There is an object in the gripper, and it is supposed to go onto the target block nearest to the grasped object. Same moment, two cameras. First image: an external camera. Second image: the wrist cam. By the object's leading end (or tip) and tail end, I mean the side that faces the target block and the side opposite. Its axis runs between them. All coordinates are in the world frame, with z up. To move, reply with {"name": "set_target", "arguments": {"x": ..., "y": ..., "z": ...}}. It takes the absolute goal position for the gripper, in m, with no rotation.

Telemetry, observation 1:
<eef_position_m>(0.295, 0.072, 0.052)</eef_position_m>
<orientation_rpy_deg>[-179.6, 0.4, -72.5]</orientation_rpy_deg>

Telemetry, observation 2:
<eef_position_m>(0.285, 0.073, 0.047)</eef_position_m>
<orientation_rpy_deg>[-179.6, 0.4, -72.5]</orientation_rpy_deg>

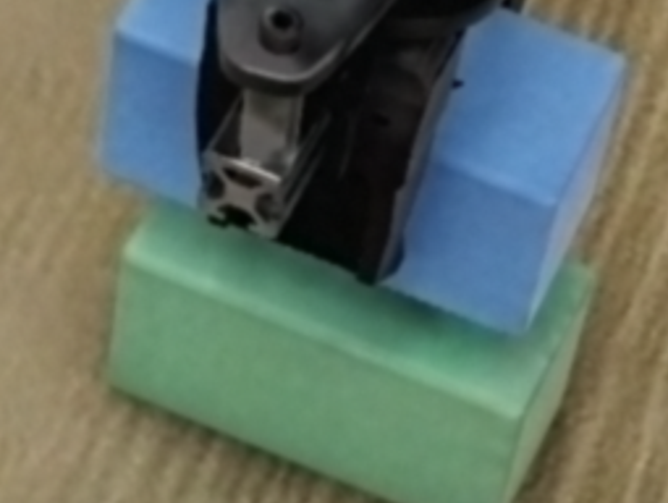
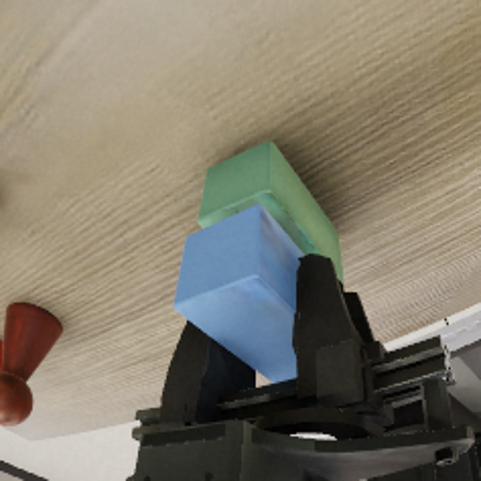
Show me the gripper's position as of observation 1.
(0.295, 0.072, 0.052)
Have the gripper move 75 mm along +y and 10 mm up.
{"name": "set_target", "arguments": {"x": 0.285, "y": 0.148, "z": 0.057}}
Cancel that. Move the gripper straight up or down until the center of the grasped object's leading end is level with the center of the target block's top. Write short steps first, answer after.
Now at (0.285, 0.073, 0.047)
Move by (0.000, 0.000, -0.011)
x: 0.285 + 0.000 = 0.285
y: 0.073 + 0.000 = 0.073
z: 0.047 - 0.011 = 0.036
So: {"name": "set_target", "arguments": {"x": 0.285, "y": 0.073, "z": 0.036}}
